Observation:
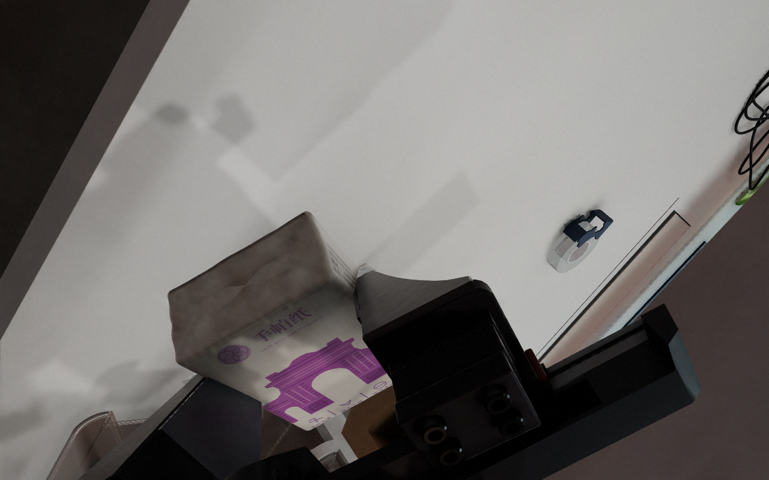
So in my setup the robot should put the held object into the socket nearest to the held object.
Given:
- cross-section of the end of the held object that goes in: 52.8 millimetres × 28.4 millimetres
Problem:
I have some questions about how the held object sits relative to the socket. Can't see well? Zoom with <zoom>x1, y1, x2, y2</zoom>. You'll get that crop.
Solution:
<zoom>100, 10, 570, 480</zoom>
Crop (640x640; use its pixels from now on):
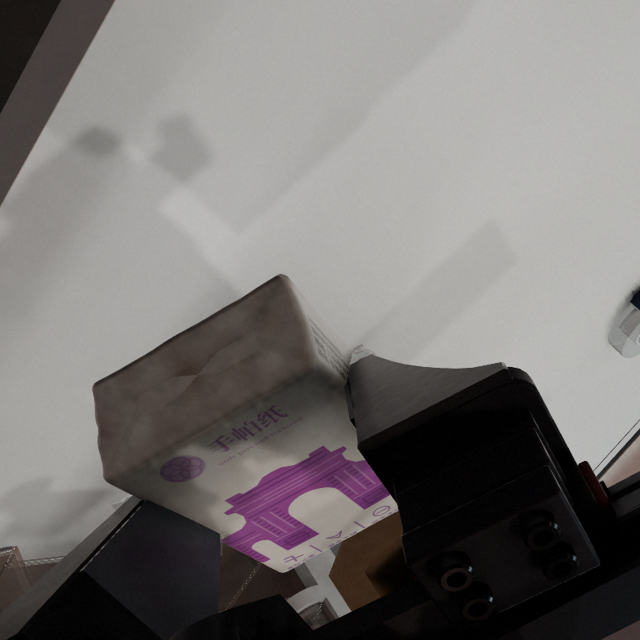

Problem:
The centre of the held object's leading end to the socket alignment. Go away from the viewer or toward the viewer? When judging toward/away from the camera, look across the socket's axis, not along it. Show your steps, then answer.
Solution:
Leading end at (347, 493), socket at (434, 553)
Gap along the axis ≈ 94.9 mm
Pushed straight in, it lands at (452, 547)
Its miss has a component of 13.7 px toward the viewer
Scale that way ≈ 2.47 px/mm
Offset = 13.7 / 2.47 = 5.5 mm
Final answer: Away

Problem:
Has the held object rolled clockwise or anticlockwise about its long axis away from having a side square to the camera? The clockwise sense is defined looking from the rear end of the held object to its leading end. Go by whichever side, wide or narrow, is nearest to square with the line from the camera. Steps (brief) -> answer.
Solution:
Across its leading end, its midline runs from (269, 535) to (426, 449)
Square to the camera, that would run from (290, 569) to (401, 419)
So it's rolled about 29° clockwise
Final answer: Clockwise

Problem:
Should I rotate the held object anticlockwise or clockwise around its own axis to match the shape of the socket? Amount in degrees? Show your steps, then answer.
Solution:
Across its leading end, its midline runs from (269, 535) to (426, 449)
Matched to the socket, that would run from (277, 553) to (416, 433)
So it's rolled about 14° clockwise
Final answer: 14° anticlockwise

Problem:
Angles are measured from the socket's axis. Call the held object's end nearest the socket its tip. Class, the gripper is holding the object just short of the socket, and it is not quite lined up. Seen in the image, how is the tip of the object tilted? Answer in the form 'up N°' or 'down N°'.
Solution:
down 6°

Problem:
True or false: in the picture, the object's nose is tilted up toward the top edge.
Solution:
False

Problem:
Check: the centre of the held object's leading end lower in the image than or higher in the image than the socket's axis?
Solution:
Higher

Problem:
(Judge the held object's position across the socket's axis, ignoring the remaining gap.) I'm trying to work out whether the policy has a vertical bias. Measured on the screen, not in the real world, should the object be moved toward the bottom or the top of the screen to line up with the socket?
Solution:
Bottom

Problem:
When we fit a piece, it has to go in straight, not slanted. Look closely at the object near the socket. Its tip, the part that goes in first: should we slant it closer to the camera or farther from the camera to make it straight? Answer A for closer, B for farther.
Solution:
B

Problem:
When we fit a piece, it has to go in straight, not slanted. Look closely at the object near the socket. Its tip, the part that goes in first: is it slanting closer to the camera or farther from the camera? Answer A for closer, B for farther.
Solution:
A
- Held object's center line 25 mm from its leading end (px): (306, 461)
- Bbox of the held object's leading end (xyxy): [259, 411, 444, 578]
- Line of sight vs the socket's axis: 21°
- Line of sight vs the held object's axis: 32°
